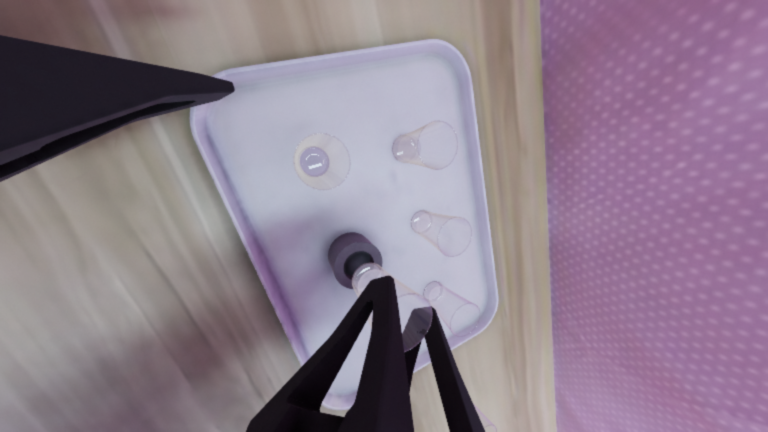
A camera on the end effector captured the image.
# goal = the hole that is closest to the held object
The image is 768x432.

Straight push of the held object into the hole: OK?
No. Swing the held object's tail end 2 degrees to the left, pivoting on its leading end. Shift the held object 2 mm to the right and 3 mm toward the bottom of the picture. Then slide it straight in.
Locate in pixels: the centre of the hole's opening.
[359, 266]
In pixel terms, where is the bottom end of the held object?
[367, 277]
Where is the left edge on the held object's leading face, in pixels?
[351, 281]
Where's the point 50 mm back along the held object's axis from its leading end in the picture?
[400, 318]
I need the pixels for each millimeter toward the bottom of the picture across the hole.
1.2
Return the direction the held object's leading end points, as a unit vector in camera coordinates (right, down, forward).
[-0.40, -0.20, 0.89]
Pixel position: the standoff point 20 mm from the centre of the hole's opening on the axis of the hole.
[366, 276]
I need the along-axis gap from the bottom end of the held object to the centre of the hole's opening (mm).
27 mm
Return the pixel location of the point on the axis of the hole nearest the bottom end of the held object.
[369, 281]
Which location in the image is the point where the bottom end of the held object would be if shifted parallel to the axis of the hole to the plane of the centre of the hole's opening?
[357, 263]
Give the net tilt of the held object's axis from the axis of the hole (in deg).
2 degrees
